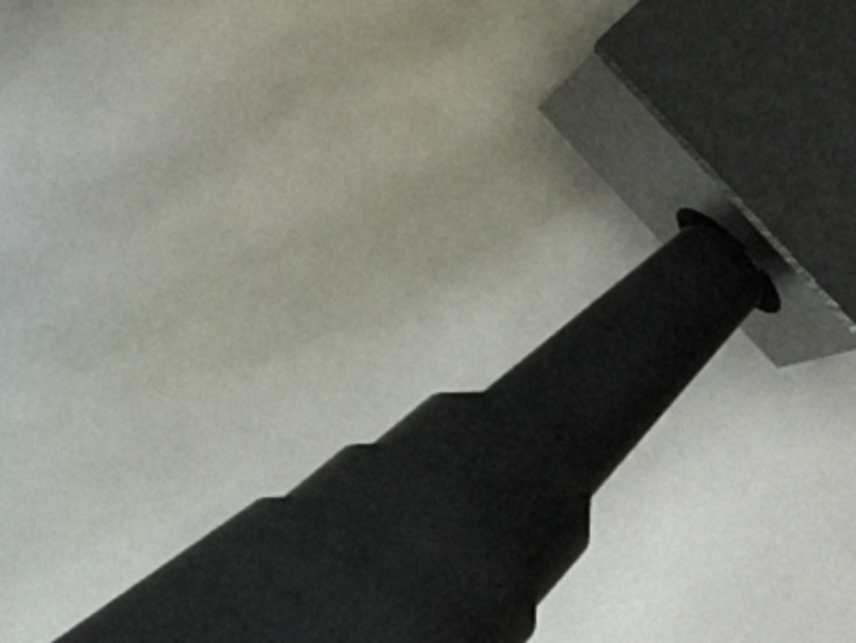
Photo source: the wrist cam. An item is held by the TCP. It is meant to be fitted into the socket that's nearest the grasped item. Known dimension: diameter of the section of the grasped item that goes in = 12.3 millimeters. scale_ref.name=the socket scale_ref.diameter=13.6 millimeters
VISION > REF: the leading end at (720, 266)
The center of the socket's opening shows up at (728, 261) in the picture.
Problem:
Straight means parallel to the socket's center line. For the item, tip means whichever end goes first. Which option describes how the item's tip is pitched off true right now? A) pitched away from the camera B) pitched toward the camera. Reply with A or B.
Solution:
A
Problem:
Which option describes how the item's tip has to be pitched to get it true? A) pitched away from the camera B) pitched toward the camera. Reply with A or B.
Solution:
B
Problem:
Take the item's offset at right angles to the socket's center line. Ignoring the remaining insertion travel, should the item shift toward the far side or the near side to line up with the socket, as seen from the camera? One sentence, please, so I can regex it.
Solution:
It should shift toward the far side.
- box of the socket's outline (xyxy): [676, 208, 781, 313]
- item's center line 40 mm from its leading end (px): (427, 549)
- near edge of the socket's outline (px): (744, 245)
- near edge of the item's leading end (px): (740, 246)
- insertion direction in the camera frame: [0.73, -0.68, -0.02]
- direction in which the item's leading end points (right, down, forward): [0.72, -0.67, 0.19]
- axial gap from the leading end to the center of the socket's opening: 1.4 mm
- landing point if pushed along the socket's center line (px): (731, 256)
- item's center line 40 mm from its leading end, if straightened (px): (410, 557)
